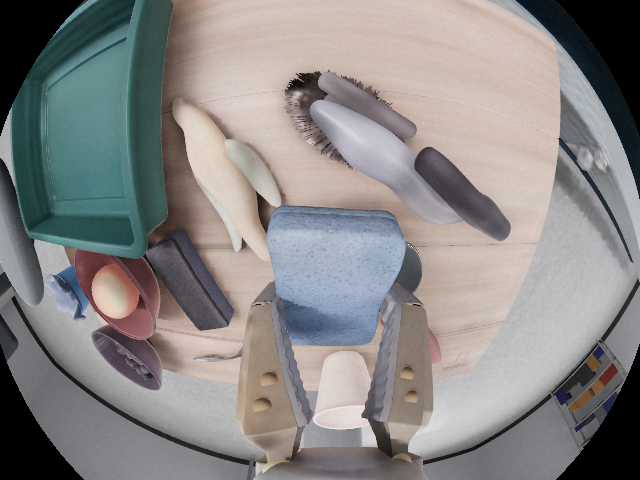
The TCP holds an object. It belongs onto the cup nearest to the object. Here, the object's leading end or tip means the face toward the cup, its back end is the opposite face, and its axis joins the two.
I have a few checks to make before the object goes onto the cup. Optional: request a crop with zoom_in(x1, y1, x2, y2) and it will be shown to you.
zoom_in(170, 140, 480, 450)
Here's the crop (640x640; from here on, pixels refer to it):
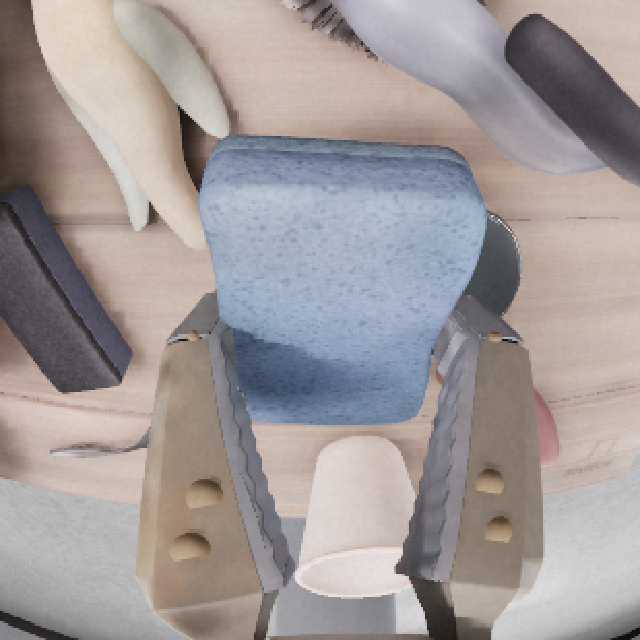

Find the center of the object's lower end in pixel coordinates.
(335, 293)

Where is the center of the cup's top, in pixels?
(435, 287)

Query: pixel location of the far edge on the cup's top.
(444, 354)

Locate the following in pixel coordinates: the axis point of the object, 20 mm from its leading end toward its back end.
(337, 349)

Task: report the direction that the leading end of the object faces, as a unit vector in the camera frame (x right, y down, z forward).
[0.01, -0.65, 0.76]

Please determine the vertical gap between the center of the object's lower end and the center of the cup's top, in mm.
16.3 mm

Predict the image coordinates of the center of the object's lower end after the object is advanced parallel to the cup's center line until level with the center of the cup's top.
(333, 264)

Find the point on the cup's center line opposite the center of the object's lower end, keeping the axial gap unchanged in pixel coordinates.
(445, 316)

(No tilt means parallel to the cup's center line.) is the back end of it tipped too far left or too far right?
left

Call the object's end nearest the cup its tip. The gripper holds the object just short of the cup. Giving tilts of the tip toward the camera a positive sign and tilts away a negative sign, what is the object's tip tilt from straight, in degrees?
+14°

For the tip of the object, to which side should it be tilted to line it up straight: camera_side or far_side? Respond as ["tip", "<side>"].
["tip", "far_side"]

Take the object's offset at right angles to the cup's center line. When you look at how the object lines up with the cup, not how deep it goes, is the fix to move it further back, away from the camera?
Yes

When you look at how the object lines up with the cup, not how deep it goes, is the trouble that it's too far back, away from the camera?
No

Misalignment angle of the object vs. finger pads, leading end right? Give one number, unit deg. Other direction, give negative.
0

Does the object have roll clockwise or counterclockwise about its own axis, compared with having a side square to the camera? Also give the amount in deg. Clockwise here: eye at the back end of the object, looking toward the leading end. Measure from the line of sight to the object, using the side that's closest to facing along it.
clockwise, 3 degrees
